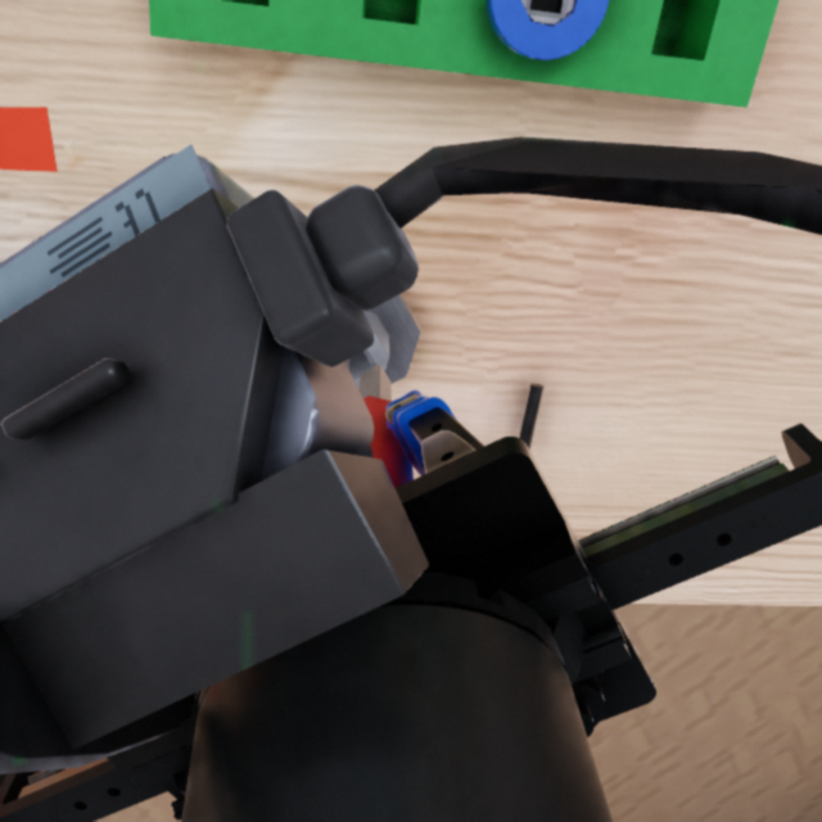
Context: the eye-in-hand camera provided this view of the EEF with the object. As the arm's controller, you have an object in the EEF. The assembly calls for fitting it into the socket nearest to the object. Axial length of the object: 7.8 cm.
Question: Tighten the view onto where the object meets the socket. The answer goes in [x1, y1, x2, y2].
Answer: [270, 280, 440, 450]
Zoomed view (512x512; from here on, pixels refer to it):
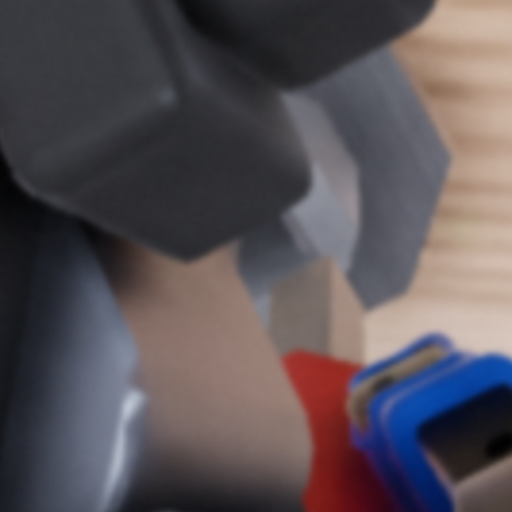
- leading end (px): [317, 289]
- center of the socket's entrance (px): [248, 244]
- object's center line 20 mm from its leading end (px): [315, 374]
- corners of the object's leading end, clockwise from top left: [272, 278], [329, 248], [362, 301], [305, 330]
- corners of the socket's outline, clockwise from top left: [177, 225], [267, 178], [318, 263], [230, 308]
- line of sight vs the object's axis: 25°
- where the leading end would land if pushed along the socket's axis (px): [319, 222]

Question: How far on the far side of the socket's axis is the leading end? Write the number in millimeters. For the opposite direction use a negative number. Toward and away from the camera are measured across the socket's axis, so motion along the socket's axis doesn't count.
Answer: -3.4

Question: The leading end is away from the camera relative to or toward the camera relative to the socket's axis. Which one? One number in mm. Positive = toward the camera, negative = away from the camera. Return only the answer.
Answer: 3.4

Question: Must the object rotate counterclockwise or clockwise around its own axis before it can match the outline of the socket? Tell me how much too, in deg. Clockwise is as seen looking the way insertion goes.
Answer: 1° clockwise

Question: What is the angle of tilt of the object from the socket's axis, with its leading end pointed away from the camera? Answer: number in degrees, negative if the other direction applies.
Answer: 0
